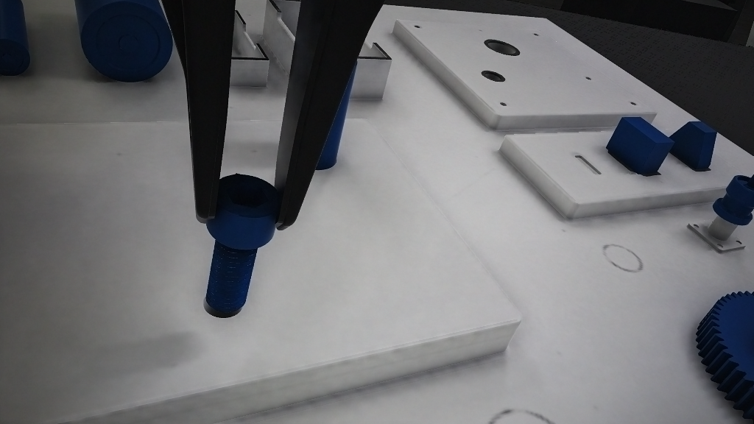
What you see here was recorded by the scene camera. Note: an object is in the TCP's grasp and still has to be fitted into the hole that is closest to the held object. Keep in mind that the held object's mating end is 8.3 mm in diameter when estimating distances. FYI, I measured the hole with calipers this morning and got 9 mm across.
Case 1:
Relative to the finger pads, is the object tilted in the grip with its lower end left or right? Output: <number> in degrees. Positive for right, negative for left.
-2

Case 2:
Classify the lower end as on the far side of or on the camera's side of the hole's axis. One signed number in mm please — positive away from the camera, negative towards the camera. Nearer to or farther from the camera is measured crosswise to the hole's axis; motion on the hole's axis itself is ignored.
-10.4

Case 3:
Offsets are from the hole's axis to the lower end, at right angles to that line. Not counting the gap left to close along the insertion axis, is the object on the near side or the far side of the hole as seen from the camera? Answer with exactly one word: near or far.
near

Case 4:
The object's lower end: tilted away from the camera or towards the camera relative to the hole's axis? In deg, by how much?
away, 1°

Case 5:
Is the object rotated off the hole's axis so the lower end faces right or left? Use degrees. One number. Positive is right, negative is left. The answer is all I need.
-4

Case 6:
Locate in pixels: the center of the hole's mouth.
[223, 302]

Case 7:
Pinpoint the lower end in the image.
[225, 299]

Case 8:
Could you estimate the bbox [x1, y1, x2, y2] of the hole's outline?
[203, 289, 243, 317]

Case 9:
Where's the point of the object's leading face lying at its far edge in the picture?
[227, 284]

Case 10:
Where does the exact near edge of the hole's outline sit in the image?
[221, 317]

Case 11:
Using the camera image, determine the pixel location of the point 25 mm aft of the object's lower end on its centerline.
[246, 207]

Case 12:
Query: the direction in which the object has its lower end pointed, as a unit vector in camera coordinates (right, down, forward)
[-0.30, 0.76, 0.58]

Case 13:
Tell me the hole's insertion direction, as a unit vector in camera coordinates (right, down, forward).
[-0.23, 0.78, 0.58]

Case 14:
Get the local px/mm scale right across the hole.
4.4

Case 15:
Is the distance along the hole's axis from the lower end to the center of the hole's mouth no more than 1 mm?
no

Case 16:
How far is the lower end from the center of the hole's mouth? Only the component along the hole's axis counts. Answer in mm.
12.2 mm

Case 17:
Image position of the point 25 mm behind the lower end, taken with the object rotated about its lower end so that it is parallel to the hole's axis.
[236, 204]

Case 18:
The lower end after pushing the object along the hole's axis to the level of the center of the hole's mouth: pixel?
[221, 337]
